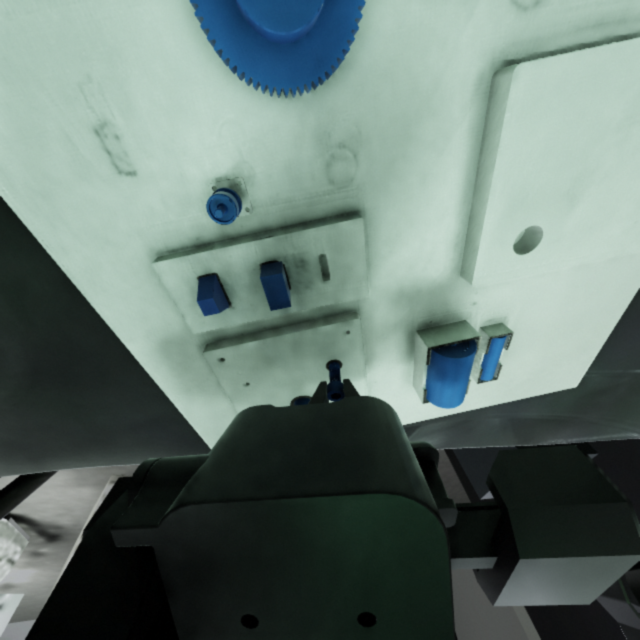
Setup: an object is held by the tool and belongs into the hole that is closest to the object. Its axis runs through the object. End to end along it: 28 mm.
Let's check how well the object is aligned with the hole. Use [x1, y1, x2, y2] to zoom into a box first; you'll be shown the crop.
[280, 320, 380, 420]
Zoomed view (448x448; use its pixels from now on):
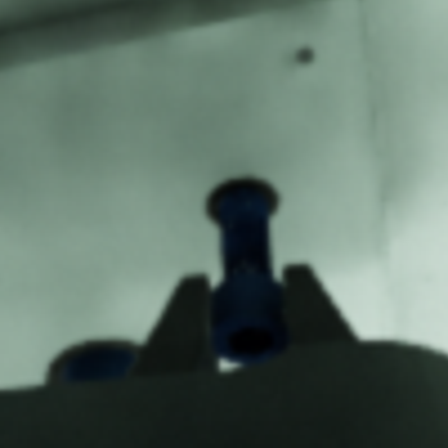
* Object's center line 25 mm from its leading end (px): (250, 326)
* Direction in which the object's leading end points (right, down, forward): [0.00, -0.58, 0.81]
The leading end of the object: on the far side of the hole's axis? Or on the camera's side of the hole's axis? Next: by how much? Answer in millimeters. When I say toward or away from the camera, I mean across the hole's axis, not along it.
Camera's side, 5 mm
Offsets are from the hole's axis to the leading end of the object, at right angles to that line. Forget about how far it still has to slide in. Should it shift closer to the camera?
No
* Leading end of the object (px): (243, 203)
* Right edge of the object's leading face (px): (267, 200)
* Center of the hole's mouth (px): (242, 203)
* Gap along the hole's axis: 5 mm
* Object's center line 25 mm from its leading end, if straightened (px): (272, 323)
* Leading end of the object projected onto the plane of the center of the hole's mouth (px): (238, 184)
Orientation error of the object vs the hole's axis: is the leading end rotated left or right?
Right
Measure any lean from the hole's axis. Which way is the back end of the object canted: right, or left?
It's canted left.
